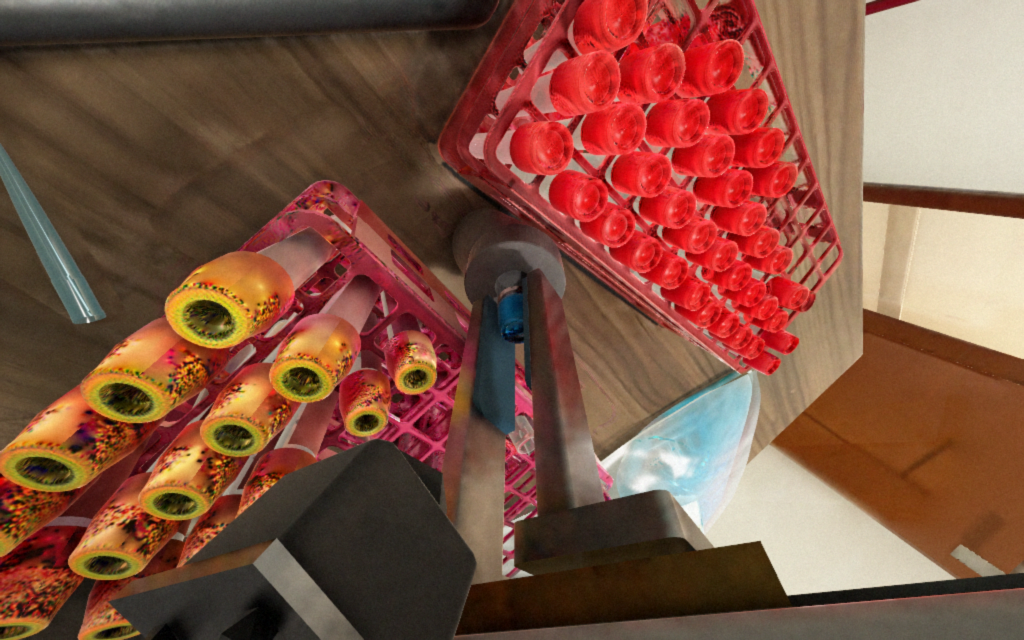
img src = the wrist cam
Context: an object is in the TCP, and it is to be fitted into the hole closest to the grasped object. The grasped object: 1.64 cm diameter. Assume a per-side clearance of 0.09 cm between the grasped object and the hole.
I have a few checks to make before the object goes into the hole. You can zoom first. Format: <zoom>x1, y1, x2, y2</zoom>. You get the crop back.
<zoom>460, 240, 580, 360</zoom>
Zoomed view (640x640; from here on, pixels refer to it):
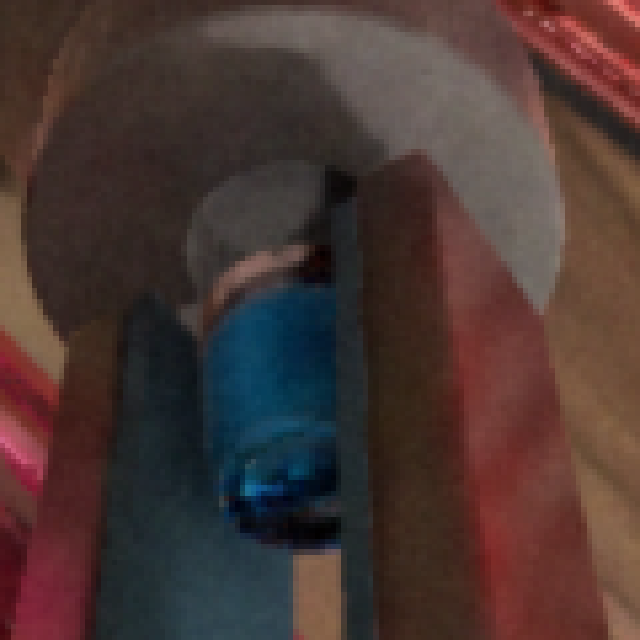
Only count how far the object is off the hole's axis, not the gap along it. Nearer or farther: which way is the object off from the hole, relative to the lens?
Nearer
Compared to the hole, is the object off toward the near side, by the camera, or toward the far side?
Toward the near side, 1.8 mm.
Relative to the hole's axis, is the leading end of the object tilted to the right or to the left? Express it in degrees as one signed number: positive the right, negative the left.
-2
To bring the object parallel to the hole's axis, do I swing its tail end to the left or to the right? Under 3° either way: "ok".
ok
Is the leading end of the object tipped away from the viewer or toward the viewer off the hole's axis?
toward
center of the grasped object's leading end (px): x=303, y=322
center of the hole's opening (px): x=293, y=252
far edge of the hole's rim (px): x=293, y=337
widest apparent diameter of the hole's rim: 215 px
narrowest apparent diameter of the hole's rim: 175 px
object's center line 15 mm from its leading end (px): x=311, y=456
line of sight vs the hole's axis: 36°
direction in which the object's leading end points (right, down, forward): [-0.03, -0.69, 0.72]
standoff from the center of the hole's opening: 12.1 mm
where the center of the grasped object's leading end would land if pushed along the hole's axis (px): x=302, y=234
